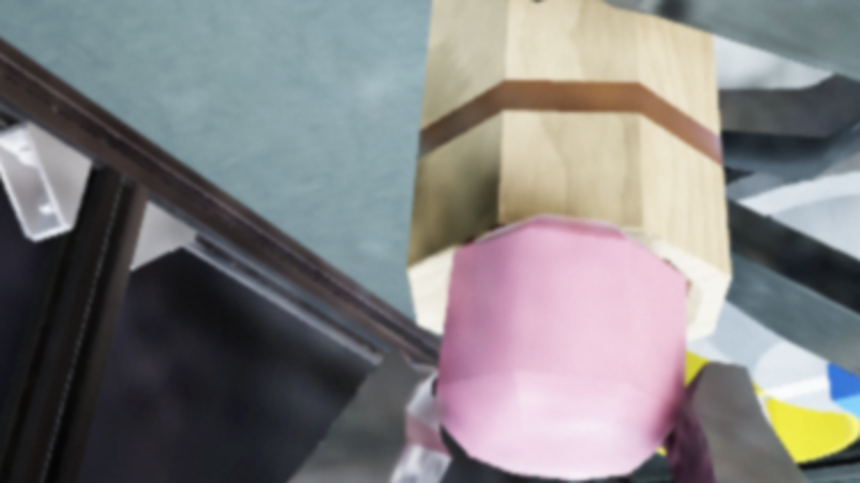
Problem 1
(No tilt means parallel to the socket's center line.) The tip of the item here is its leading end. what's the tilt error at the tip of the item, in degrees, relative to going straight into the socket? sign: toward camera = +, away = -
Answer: +2°

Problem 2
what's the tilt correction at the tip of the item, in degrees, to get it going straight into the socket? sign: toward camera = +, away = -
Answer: -2°

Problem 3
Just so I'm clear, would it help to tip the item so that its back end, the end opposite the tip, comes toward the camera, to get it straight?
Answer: Yes

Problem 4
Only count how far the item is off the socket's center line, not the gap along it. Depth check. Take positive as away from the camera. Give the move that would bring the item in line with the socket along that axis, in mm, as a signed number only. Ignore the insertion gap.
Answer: +18.4

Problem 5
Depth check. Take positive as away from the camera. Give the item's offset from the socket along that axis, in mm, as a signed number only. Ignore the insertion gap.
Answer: -18.4

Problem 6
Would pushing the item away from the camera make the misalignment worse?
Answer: No

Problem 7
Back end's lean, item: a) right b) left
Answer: b

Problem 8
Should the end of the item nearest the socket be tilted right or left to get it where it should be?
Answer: left
